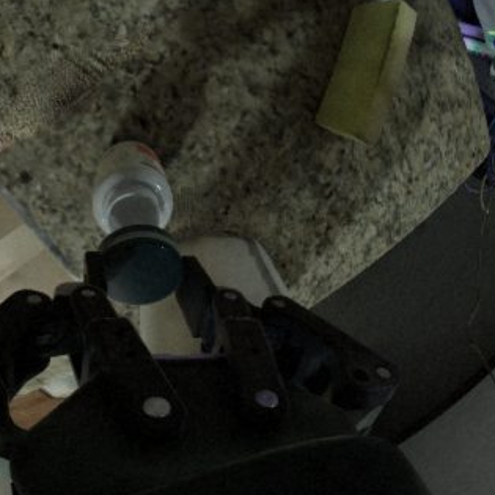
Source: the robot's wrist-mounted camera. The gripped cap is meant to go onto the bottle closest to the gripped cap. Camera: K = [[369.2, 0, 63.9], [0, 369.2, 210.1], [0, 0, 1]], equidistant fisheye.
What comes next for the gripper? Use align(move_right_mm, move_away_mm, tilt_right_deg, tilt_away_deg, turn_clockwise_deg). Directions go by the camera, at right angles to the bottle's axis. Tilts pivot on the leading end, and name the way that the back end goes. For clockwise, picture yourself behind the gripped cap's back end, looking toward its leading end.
align(-0.4, -3.2, -1, -14, 0)
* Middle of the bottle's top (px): x=134, y=219
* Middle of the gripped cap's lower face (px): x=137, y=257
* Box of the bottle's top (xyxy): [105, 193, 162, 245]
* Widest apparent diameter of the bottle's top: 56 px
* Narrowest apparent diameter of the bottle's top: 52 px
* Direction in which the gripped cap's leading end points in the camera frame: [0.08, -0.57, 0.82]
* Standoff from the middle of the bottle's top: 38.1 mm
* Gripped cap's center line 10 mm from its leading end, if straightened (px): x=138, y=268
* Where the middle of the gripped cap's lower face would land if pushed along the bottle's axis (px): x=135, y=225
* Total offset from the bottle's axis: 3.2 mm
